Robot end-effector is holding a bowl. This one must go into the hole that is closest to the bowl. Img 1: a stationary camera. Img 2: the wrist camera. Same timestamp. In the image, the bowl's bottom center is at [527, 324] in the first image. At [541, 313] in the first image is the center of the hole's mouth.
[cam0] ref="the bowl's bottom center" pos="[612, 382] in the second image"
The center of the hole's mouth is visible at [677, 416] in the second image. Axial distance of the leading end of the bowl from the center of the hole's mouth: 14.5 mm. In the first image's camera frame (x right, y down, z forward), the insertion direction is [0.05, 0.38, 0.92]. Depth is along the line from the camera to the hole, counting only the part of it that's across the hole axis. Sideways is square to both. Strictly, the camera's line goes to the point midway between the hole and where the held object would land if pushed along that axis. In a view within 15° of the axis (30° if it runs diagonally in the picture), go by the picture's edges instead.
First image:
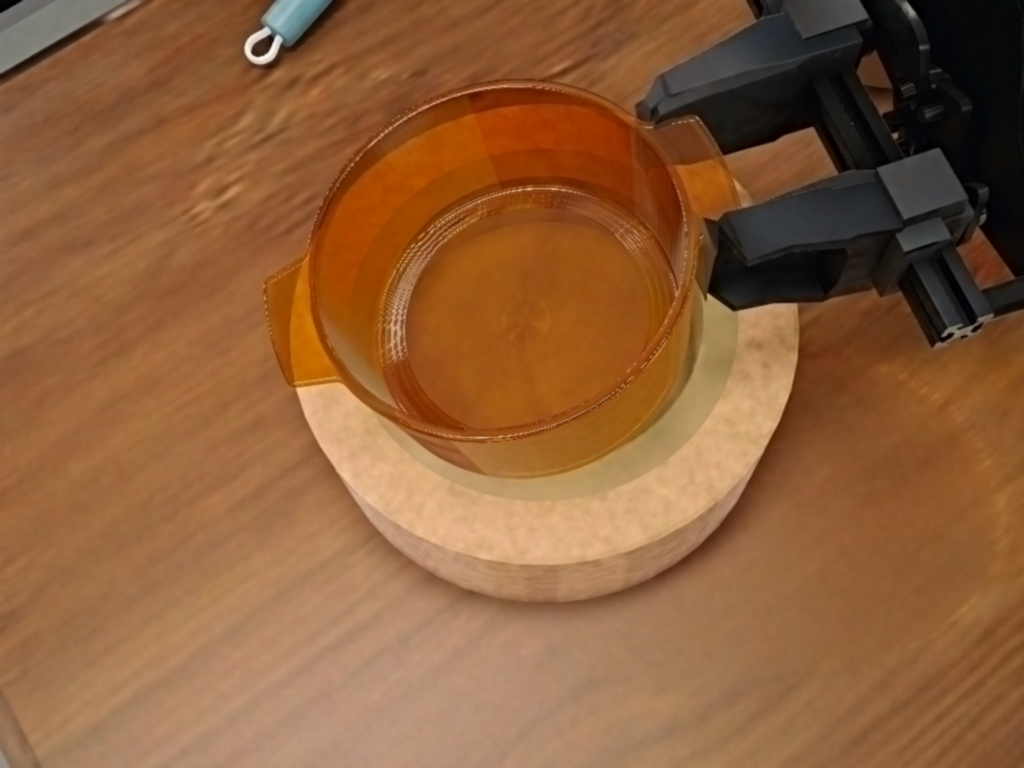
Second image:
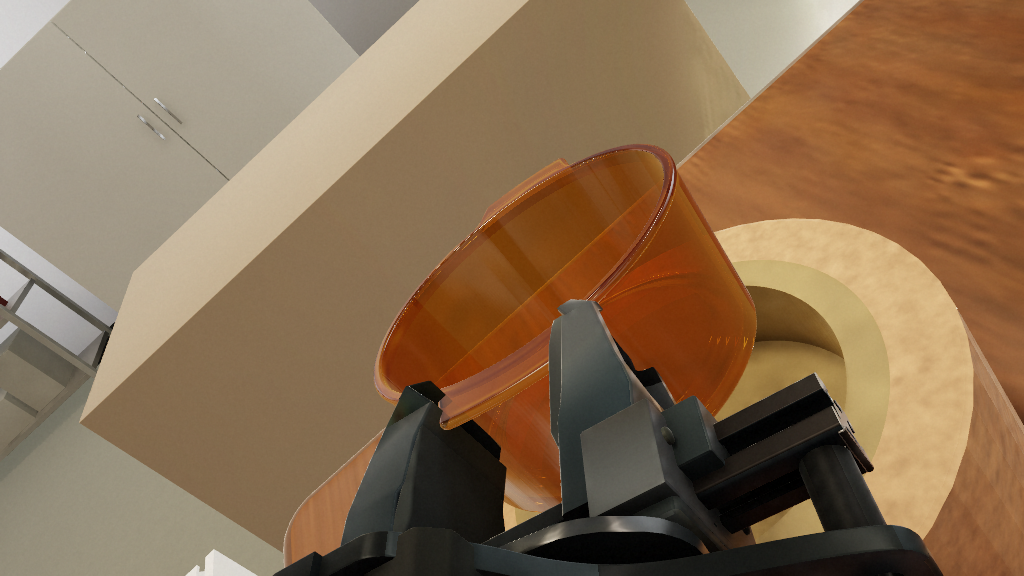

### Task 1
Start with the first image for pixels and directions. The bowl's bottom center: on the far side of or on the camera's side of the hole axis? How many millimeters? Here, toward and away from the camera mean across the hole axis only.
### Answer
Camera's side, 9.8 mm
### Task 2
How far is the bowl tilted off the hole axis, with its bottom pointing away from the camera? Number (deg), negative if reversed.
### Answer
1
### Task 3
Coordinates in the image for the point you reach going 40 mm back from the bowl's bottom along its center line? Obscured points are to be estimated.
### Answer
[494, 249]
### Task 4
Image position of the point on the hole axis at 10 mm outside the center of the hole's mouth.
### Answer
[540, 295]
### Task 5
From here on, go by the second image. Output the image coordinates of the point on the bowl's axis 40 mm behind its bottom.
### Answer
[514, 263]
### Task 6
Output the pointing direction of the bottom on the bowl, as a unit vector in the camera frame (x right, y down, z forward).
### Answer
[0.60, 0.72, 0.35]
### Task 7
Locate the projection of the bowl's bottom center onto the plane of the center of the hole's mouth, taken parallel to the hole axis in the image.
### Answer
[643, 414]
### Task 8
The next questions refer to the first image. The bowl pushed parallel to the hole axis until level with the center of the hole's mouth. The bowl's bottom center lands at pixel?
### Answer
[529, 348]
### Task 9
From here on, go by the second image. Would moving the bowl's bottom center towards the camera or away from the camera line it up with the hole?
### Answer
Towards
